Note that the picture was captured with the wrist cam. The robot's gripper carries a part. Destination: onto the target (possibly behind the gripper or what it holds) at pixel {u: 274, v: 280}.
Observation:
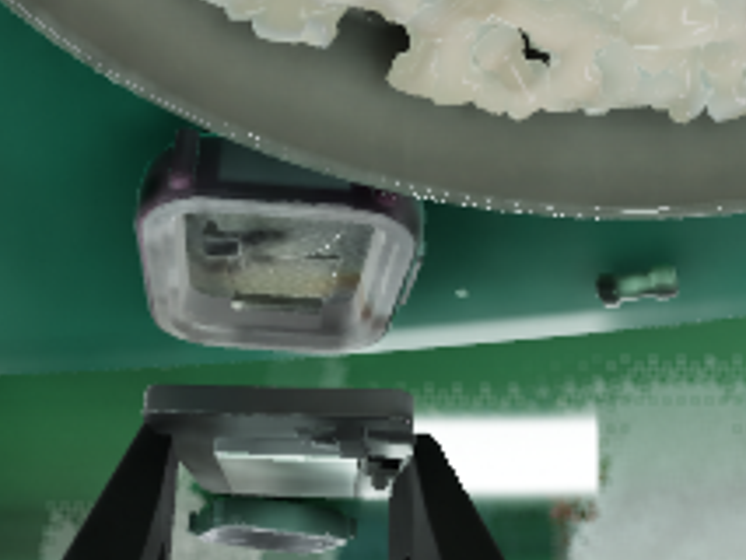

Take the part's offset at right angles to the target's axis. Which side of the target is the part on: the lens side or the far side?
the lens side

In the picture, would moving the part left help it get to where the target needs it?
Yes

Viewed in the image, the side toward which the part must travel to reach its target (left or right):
Left
